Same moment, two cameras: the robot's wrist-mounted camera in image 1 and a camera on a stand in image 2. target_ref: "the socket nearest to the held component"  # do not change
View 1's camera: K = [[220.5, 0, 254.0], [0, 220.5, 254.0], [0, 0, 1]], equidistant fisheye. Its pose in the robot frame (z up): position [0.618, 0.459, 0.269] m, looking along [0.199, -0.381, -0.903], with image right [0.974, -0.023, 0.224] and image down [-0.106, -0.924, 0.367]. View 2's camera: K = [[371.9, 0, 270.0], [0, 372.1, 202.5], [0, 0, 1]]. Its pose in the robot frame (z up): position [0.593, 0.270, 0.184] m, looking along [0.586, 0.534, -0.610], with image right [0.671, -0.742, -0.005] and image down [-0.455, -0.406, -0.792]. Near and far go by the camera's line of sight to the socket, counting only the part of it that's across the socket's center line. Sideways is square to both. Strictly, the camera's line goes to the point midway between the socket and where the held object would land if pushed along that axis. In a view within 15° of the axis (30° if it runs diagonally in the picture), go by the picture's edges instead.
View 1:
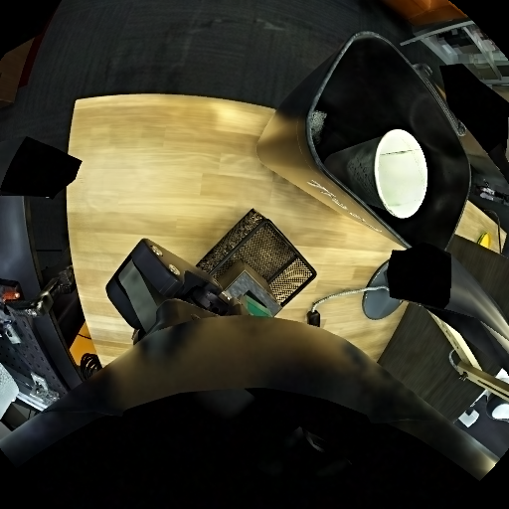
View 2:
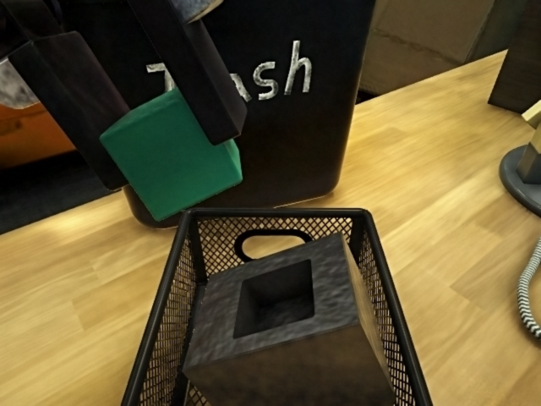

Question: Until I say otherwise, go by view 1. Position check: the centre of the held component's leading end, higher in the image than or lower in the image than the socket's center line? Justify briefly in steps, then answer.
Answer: Leading end at (249, 314), socket at (249, 307)
Gap along the axis ≈ 44.6 mm
Pushed straight in, it lands at (249, 304)
Its miss has a component of 3.6 px up in the image
Scale that way ≈ 0.93 px/mm
Offset = 3.6 / 0.93 = 3.9 mm
Answer: Higher
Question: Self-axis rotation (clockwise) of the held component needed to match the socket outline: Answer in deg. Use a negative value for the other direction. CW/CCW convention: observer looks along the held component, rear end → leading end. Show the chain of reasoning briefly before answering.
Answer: Across its leading end, its midline runs from (236, 306) to (261, 322)
Matched to the socket, that would run from (238, 304) to (260, 324)
So it's rolled about 10° counterclockwise
Answer: 10
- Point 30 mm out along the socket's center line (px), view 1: (249, 314)
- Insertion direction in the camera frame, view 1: [-0.03, 0.02, 1.00]
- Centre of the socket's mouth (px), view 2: (274, 296)
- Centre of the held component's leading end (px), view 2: (202, 184)
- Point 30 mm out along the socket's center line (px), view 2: (232, 226)
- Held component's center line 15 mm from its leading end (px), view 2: (174, 138)
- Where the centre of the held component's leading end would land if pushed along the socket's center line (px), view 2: (267, 292)
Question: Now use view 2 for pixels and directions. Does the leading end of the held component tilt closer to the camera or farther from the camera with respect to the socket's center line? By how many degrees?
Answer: 0 degrees
